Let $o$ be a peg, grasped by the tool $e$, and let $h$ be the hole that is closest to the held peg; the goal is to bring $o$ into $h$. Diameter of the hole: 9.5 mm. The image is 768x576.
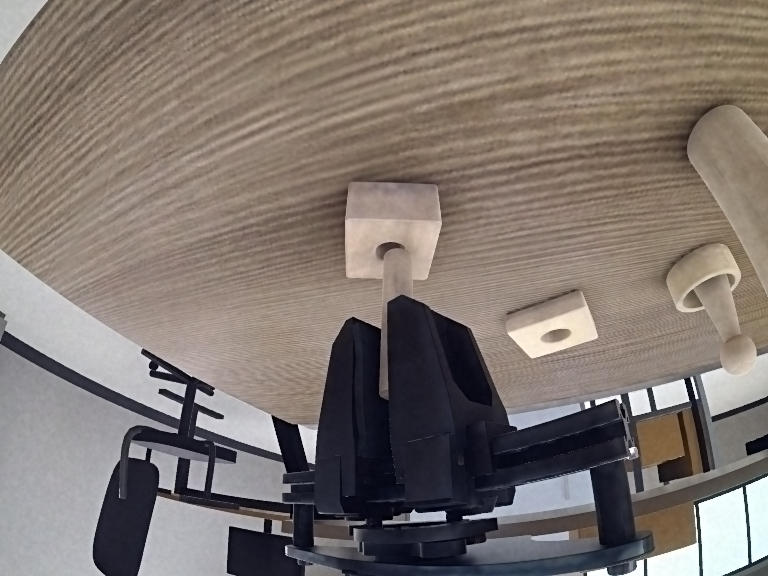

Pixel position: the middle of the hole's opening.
[391, 252]
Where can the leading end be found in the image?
[397, 256]
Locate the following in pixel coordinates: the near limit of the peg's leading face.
[397, 246]
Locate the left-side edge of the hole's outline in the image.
[375, 253]
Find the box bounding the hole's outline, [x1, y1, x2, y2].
[375, 243, 406, 262]
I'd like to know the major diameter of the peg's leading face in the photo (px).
28 px
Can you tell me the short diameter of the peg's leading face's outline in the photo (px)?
19 px
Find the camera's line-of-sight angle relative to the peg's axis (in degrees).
48°
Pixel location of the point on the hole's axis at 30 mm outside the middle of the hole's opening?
[391, 337]
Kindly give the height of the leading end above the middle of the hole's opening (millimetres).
2 mm
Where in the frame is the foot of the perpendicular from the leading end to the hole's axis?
[391, 256]
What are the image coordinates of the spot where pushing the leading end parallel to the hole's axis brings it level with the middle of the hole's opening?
[397, 252]
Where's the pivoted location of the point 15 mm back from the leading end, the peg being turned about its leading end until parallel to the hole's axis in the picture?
[398, 296]
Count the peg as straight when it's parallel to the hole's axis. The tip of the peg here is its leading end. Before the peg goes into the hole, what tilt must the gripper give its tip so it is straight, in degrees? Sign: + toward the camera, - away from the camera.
+4°
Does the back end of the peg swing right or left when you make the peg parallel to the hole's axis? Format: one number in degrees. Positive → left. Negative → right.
-1
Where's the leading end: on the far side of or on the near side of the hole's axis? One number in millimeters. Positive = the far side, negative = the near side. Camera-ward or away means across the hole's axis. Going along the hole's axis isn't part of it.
0
